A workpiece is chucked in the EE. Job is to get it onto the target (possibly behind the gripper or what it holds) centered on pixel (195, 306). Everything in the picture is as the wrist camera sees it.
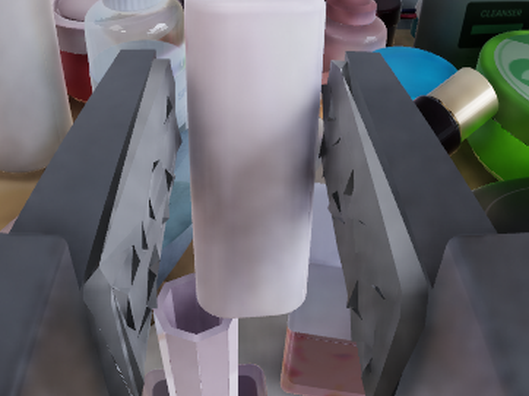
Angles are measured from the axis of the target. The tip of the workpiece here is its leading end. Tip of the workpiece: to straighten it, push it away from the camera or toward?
Away
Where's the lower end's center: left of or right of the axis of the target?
Right
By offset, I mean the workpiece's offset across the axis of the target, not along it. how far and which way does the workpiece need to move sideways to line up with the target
8.7 mm left
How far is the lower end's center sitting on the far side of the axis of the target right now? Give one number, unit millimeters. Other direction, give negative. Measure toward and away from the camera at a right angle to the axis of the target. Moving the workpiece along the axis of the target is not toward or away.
-2.3
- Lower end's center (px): (249, 282)
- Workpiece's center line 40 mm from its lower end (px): (252, 18)
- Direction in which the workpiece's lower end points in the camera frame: [-0.02, 0.89, 0.45]
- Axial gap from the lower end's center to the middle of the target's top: 9.1 mm
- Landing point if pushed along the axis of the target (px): (248, 316)
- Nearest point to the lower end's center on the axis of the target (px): (192, 271)
